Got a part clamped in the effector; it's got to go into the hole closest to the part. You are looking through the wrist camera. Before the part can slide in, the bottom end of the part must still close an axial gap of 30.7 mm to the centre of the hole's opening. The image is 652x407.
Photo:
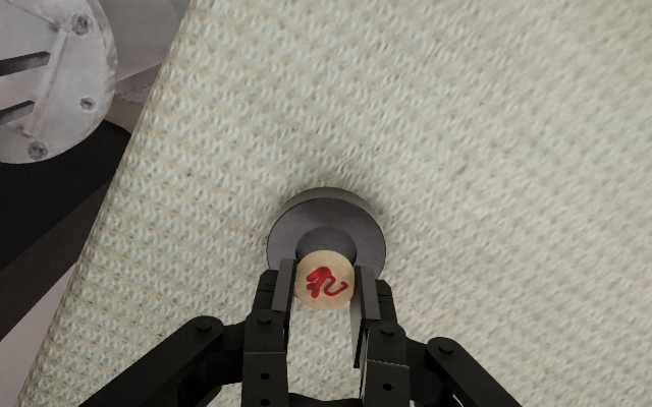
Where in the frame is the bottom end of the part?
(324, 273)
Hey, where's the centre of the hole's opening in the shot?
(326, 254)
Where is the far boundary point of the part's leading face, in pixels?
(324, 296)
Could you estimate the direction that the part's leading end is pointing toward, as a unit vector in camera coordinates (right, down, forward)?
[0.01, -0.47, 0.88]
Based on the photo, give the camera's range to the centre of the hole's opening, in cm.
25.1 cm
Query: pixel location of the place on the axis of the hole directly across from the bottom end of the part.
(325, 287)
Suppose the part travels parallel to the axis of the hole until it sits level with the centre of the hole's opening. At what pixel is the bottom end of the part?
(325, 240)
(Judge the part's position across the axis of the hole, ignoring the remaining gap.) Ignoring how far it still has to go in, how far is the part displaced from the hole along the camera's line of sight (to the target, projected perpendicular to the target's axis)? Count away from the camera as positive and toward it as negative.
-7.1 mm
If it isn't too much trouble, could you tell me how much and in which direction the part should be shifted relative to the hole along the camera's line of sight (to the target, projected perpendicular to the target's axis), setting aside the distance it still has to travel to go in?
7.1 mm away from the camera
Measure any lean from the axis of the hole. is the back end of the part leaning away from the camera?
yes
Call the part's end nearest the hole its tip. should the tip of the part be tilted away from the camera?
yes
